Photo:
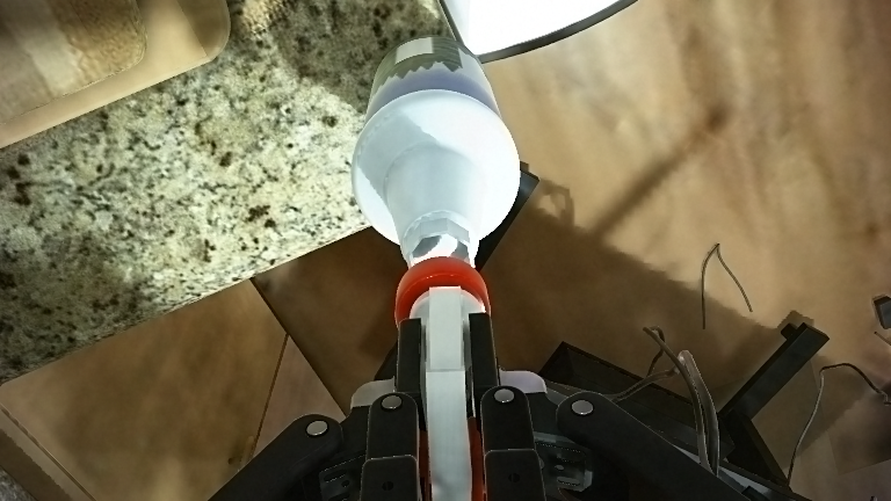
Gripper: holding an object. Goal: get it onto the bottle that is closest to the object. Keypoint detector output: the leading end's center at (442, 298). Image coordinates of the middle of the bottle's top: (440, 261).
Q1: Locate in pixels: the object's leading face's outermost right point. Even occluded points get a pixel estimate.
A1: (487, 296)
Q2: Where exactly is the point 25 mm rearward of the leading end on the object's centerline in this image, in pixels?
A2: (443, 330)
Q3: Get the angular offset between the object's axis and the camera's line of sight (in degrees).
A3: 24
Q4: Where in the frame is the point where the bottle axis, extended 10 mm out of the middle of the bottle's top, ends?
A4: (441, 274)
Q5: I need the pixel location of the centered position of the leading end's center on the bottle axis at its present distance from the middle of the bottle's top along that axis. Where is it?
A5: (442, 293)
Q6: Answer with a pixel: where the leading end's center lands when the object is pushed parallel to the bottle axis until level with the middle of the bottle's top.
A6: (440, 266)
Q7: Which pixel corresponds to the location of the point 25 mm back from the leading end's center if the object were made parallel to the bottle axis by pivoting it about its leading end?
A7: (444, 339)
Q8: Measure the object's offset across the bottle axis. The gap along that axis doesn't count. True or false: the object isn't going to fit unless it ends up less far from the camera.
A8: True
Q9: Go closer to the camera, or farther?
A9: Closer.
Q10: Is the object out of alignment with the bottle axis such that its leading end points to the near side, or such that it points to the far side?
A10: far side
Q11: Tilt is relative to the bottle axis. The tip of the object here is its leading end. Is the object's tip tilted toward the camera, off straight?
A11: No.
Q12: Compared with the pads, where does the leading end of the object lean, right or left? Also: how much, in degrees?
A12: 1° left
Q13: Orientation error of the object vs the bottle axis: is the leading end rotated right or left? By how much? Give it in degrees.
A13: 0°
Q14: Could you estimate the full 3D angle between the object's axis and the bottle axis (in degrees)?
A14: 8
